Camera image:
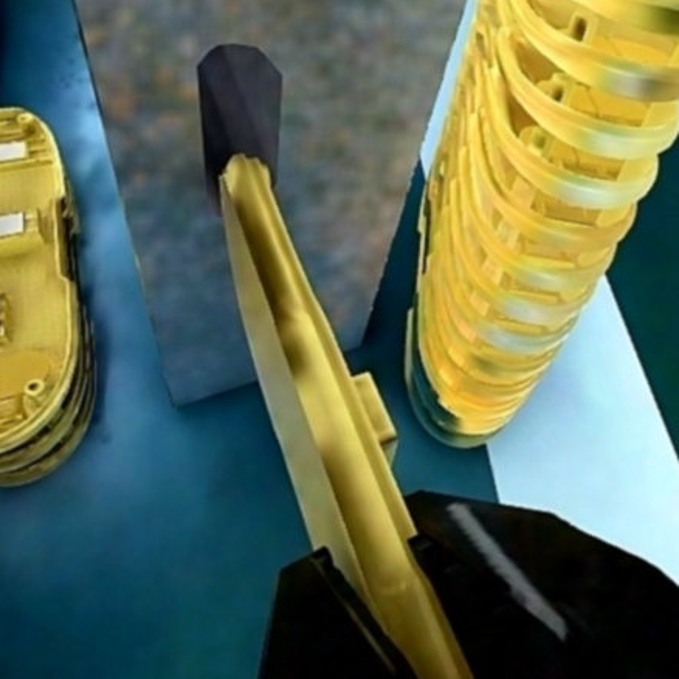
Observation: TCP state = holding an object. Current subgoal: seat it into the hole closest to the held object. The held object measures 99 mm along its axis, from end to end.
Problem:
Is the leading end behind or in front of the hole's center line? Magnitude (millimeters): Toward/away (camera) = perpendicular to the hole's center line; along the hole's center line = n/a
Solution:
behind, 9.7 mm
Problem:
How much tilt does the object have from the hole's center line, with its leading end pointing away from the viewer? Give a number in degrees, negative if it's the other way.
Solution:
8
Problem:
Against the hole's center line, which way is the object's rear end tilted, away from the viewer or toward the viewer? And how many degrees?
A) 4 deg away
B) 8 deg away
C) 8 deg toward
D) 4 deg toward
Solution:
C
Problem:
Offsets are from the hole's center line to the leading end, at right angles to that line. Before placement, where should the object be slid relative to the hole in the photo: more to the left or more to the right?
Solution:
It should be slid more to the right.
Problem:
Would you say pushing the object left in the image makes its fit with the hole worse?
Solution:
Yes
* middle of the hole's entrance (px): [242, 141]
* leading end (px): [237, 191]
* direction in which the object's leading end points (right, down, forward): [-0.42, -0.67, 0.62]
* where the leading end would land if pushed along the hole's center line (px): [235, 185]
